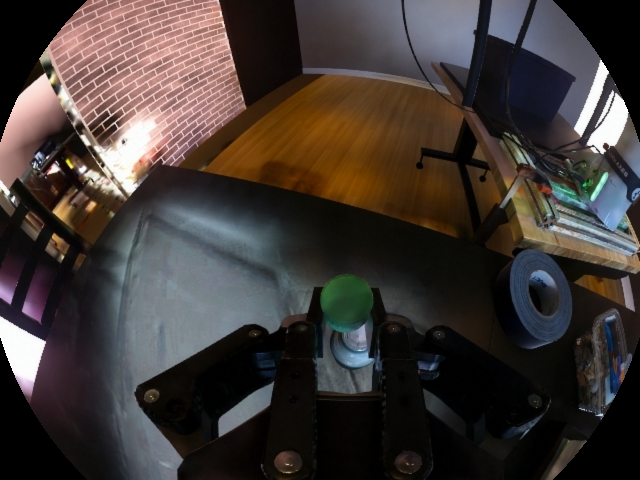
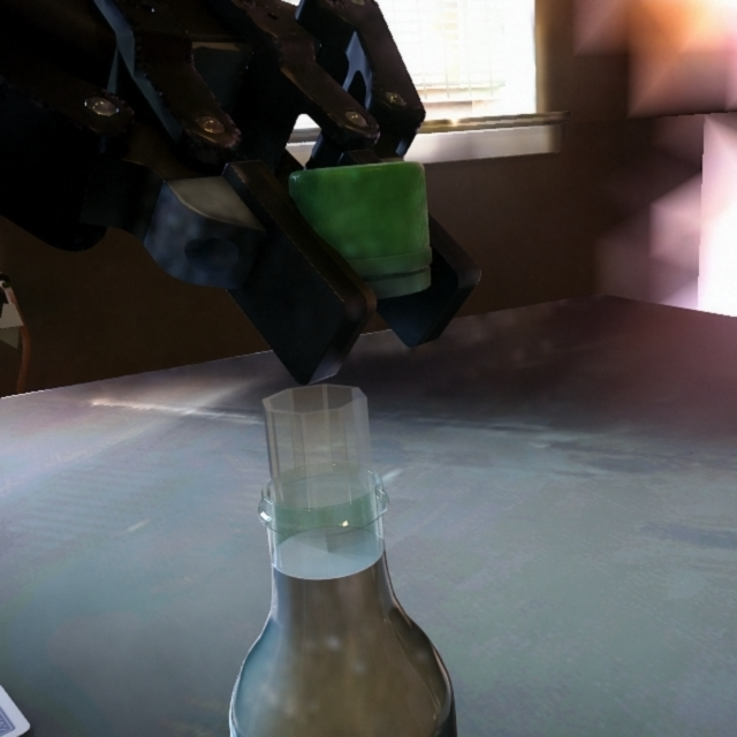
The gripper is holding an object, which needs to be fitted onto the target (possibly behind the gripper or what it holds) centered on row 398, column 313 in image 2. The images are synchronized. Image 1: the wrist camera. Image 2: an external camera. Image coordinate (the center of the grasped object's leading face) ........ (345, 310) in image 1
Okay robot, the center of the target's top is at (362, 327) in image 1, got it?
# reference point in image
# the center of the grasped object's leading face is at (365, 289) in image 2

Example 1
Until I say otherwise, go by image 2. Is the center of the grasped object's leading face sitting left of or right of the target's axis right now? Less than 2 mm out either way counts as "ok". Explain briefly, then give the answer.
Lower end at (365, 289), target at (313, 398)
Gap along the axis ≈ 19.7 mm
Pushed straight on, it lands at (373, 388)
Its miss has a component of 59.8 px right
Scale that way ≈ 5.14 px/mm
Offset = 59.8 / 5.14 = 11.6 mm
=> right
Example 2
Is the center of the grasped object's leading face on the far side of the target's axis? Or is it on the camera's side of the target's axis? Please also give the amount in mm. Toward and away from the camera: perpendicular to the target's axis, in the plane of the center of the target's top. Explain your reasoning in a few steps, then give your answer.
Image 2: lower end at (365, 289), target at (313, 398)
Image 1: lower end at (345, 310), target at (362, 327)
Let g be the gap along the axis, d the offset away from image 2's camera, and s the offset to the right in image 2
s ≈ 11.6 mm
In image 2 it looks 19.7 mm out along the axis: 0.96 g + 0.28 d - 0.01 s = 19.7
In image 1 it looks 5.4 mm out along the axis: 0.22 g - 0.91 d + 0.34 s = 5.4
Solving: g = 19.7 mm, d = 3.2 mm
=> 3.2 mm to the far side
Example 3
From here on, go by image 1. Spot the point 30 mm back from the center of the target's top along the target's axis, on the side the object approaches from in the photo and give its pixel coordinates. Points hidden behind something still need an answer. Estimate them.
(367, 315)
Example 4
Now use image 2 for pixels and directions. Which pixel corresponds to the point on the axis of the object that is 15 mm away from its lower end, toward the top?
(359, 209)
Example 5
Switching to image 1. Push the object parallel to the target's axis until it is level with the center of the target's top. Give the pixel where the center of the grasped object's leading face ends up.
(345, 319)
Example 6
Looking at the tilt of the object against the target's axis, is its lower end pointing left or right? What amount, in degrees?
0 degrees
